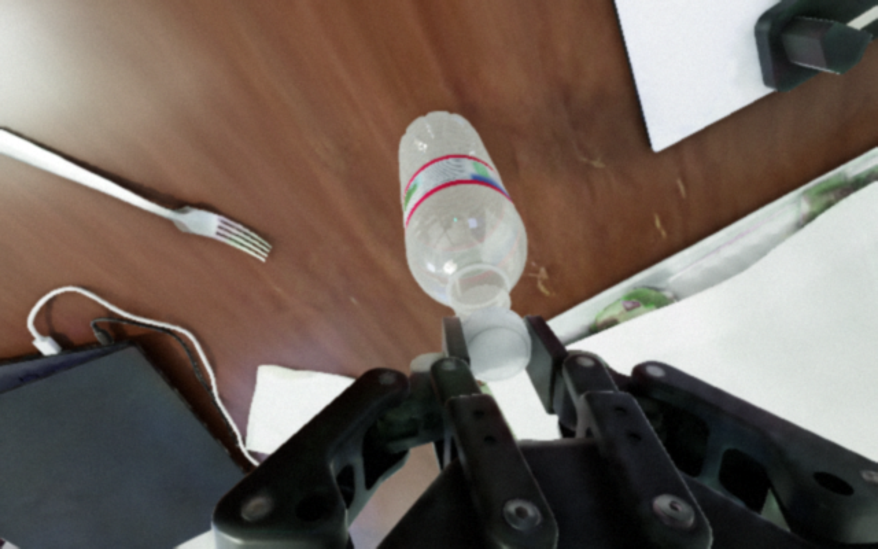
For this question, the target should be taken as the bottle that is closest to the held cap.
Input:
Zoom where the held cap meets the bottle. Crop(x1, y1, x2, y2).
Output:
crop(430, 230, 580, 380)
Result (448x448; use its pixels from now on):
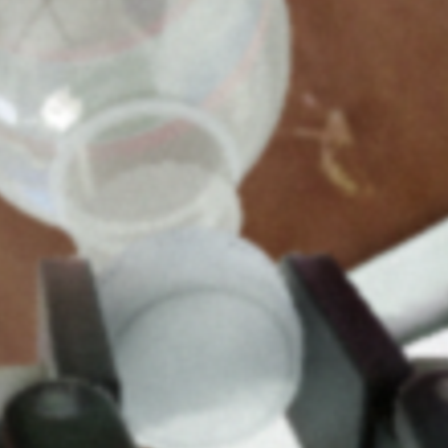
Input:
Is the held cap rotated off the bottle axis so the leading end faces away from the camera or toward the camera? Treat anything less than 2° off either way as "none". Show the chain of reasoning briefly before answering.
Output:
Leading end at [184, 321]
10 mm back along its center line: [197, 362]
If it were straight, that would be at [200, 377]
The difference has a component of 12.7 px toward the camera
At about 5.26 px/mm, that's 12.7 / 5.26 = 2.4 mm
Its tail end leans asin(2.4 / 10) = 14° that way, so its leading end points away from the camera
Answer: away
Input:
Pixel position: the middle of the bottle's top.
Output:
[158, 229]
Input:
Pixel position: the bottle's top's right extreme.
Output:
[241, 206]
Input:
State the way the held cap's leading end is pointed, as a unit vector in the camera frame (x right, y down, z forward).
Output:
[-0.05, -0.39, 0.92]
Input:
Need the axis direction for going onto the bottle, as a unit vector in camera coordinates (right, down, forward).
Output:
[-0.10, -0.59, 0.80]
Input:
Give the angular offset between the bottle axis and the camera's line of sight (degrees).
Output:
43°
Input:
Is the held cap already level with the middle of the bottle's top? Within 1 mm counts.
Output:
no
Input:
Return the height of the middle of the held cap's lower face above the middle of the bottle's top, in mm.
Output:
16.8 mm
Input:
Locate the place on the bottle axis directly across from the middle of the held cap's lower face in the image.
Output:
[181, 311]
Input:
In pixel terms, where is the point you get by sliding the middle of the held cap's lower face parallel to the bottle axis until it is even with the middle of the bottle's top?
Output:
[161, 238]
